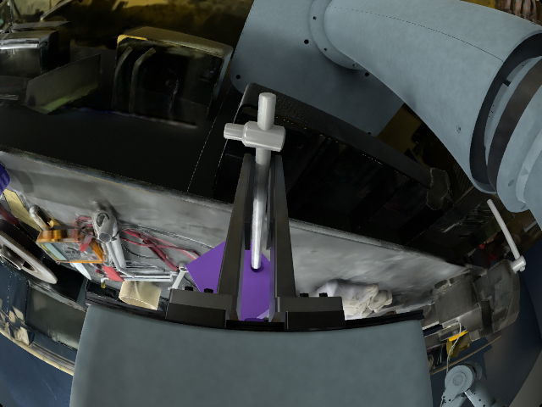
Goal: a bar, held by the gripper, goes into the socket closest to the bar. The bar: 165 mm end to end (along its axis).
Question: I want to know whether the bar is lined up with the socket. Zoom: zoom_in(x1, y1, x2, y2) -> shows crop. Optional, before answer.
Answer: zoom_in(210, 210, 310, 310)
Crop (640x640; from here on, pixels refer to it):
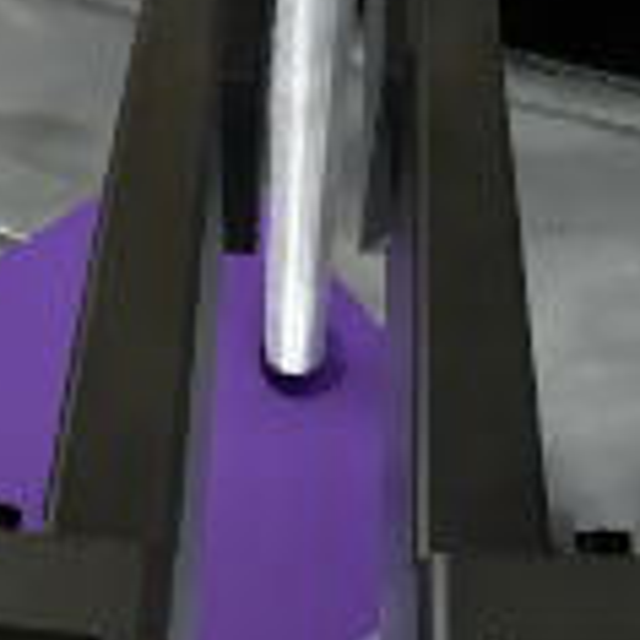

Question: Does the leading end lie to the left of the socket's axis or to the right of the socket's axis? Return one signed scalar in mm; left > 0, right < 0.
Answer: 1.2

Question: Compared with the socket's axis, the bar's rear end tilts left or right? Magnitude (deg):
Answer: 8° right

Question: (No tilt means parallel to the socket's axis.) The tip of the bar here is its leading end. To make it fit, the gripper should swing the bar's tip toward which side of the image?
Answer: Right

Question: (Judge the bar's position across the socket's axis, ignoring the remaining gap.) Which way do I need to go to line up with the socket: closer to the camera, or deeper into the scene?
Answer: Deeper into the scene.

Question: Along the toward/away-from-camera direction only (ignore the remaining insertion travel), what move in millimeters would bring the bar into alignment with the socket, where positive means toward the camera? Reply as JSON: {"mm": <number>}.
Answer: {"mm": -5.0}

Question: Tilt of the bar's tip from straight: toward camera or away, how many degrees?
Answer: Toward, 3°

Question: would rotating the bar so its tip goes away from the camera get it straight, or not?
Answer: yes

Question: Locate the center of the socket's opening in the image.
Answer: [303, 357]

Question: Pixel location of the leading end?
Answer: [294, 352]

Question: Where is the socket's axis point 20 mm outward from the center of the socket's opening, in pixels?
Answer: [291, 301]

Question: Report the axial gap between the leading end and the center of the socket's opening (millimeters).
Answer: 12.3

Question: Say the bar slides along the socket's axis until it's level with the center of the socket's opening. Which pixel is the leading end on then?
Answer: [301, 385]
